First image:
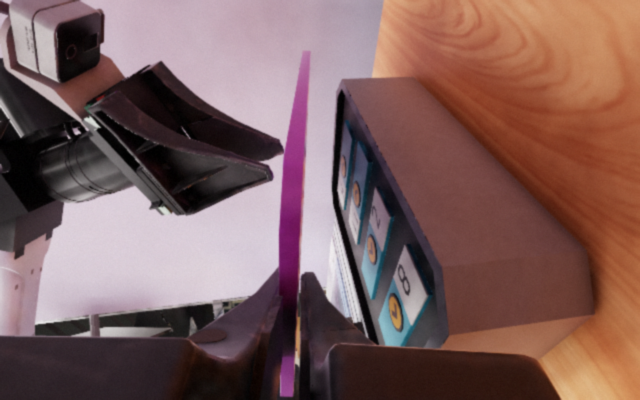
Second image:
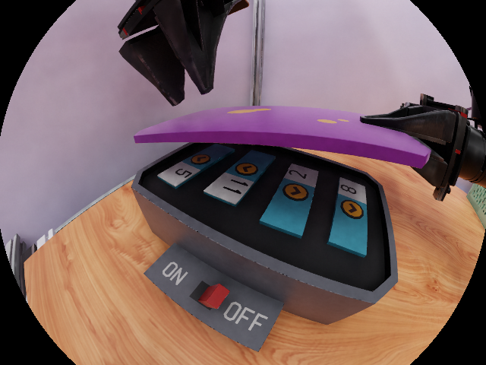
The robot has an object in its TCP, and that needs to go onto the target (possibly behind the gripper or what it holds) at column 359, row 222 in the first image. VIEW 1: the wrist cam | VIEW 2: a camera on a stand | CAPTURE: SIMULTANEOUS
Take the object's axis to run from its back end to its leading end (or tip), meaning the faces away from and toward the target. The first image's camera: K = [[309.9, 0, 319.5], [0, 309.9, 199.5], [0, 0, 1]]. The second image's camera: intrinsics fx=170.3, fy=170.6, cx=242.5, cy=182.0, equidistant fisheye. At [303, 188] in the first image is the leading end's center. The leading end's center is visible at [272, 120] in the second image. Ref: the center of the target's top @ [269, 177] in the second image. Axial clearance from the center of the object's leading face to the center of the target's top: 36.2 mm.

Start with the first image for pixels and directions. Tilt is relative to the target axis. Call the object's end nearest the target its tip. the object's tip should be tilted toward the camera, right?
no

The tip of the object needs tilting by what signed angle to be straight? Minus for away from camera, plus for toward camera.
-4°

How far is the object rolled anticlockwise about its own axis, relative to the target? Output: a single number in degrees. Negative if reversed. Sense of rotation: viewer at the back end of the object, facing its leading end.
+7

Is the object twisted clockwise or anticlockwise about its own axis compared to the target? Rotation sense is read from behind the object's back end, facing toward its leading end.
anticlockwise

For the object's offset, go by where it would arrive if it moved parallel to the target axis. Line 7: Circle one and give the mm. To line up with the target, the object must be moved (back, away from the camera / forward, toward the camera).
Back, away from the camera, 9 mm

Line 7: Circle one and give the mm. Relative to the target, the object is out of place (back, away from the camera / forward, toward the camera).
Forward, toward the camera, 9 mm

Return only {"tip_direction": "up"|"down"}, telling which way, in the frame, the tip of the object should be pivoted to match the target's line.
{"tip_direction": "up"}

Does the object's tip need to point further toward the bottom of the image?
No
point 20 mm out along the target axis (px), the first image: [330, 225]
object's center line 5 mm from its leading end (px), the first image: [296, 187]
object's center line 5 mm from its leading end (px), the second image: [272, 113]
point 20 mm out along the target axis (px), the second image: [272, 153]
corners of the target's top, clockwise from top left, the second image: [122, 180], [215, 129], [380, 177], [398, 308]
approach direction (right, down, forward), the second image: [-0.03, 0.81, 0.59]
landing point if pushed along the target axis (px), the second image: [268, 160]
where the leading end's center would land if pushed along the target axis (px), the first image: [359, 183]

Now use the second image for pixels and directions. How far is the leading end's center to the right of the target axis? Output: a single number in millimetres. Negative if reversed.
-2

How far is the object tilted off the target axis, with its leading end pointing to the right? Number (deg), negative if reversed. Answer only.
+7

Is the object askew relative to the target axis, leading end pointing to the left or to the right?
right
